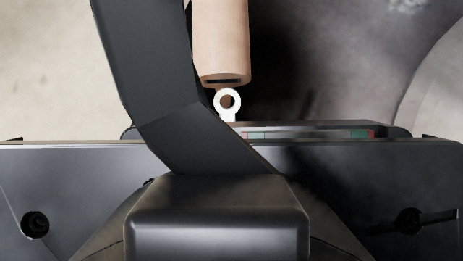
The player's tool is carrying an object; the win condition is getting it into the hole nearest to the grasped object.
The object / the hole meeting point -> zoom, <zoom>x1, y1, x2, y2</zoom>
<zoom>160, 50, 260, 150</zoom>
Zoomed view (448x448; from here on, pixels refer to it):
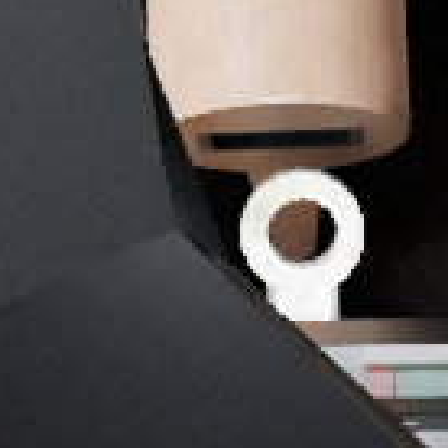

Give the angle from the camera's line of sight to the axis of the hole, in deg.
75 degrees

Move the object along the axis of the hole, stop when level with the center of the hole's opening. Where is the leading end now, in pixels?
(300, 153)

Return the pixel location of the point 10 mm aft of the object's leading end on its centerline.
(303, 267)

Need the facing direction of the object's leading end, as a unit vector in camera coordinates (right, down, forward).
[-0.02, -0.97, -0.24]

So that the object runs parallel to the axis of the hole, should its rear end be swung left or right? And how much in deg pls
right, 1 degree

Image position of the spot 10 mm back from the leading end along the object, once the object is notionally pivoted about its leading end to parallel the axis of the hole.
(304, 267)

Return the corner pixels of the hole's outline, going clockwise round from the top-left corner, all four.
(207, 134), (352, 129), (352, 144), (212, 150)

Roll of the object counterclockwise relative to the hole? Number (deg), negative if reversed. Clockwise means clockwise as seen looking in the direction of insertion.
-2

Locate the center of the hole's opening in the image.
(281, 139)

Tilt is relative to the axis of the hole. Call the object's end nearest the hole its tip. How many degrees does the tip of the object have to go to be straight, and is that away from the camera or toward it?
21°, away from the camera

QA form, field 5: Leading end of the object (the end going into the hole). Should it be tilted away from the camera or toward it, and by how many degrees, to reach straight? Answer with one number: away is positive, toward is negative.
21°

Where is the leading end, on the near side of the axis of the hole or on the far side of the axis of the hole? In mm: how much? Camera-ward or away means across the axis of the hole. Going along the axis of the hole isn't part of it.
far side, 5 mm

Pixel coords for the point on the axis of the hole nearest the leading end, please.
(281, 156)

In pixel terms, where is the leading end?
(301, 169)
